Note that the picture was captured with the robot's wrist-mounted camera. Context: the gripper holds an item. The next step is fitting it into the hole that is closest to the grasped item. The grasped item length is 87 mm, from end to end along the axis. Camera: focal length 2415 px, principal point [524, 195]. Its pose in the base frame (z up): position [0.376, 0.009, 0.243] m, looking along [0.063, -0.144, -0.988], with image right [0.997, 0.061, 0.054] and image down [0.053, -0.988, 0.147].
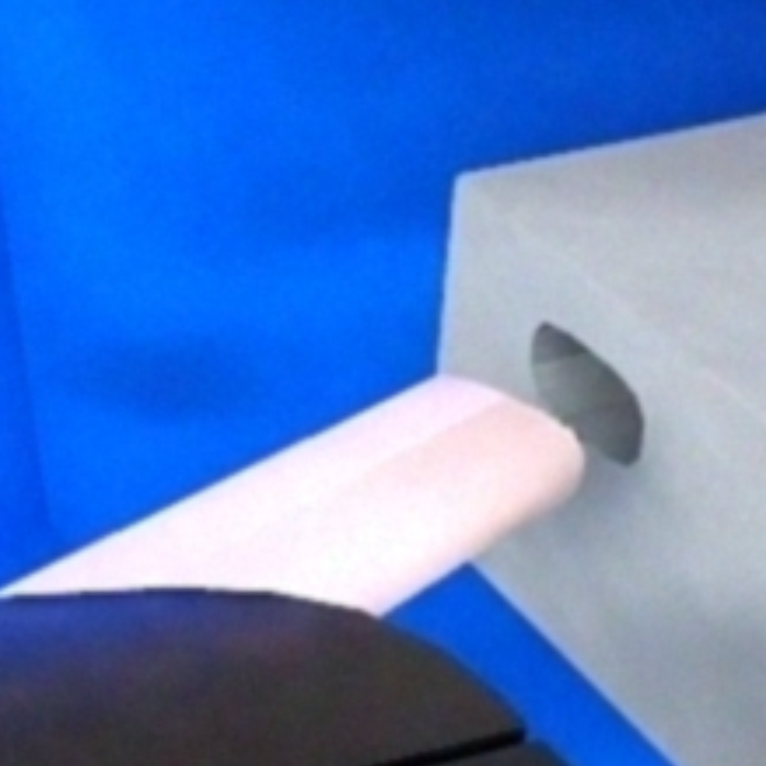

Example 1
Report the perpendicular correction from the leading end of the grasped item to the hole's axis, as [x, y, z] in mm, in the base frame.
[-1.7, -0.2, -2.9]
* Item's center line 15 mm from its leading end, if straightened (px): [301, 487]
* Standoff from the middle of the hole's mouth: 7.8 mm

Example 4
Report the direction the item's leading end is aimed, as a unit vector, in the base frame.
[0.53, 0.10, -0.84]

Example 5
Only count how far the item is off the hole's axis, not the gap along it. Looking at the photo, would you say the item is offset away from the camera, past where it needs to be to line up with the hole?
No

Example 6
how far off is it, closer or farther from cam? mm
closer, 3.2 mm

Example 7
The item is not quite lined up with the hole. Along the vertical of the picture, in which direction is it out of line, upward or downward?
Downward

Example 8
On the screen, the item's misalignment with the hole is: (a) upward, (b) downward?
(b) downward
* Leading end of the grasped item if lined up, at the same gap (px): [484, 420]
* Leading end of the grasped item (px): [513, 429]

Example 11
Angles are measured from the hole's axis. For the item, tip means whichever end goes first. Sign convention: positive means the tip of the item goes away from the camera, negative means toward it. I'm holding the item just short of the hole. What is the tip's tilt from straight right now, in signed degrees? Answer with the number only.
26

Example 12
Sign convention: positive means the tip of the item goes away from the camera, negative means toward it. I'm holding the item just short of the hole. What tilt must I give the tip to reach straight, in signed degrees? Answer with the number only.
-26
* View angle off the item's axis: 35°
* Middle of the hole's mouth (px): [585, 393]

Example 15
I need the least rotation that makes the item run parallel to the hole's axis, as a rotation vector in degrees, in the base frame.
[4, -27, 0]
